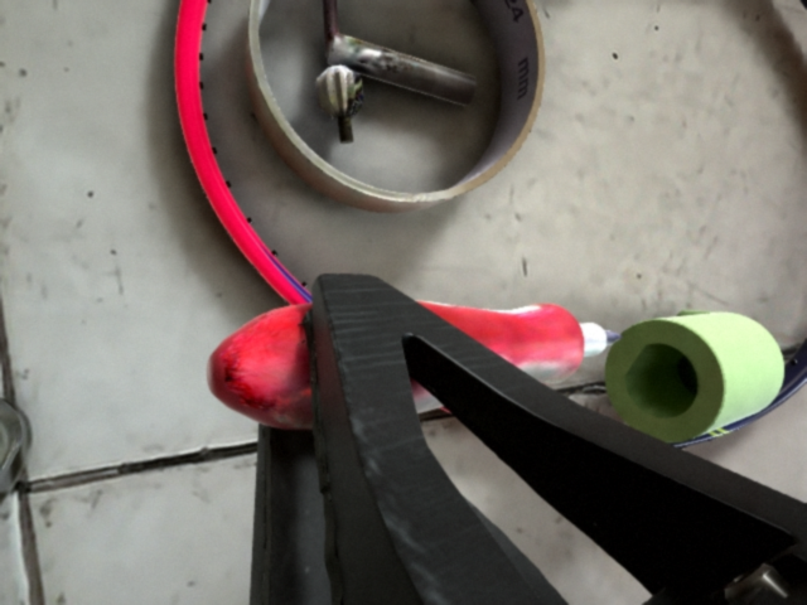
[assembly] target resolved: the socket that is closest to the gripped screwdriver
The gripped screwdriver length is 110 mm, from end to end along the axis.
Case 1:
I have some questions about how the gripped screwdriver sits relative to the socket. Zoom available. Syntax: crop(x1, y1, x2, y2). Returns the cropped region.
crop(437, 190, 807, 560)
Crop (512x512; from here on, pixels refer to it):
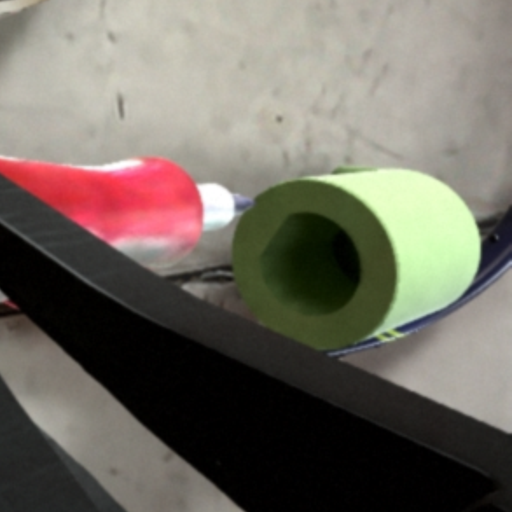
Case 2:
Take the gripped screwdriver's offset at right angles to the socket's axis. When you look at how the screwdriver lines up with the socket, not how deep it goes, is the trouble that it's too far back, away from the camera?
No
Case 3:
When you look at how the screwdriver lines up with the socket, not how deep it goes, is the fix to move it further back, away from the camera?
Yes
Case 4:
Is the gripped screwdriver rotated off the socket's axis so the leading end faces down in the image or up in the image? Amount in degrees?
Down, 1°
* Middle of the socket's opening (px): (307, 263)
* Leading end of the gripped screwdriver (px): (258, 202)
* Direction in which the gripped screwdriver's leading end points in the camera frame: [0.76, -0.01, 0.65]
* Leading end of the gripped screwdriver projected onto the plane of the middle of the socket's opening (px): (312, 195)
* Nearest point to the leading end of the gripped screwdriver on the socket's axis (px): (253, 277)
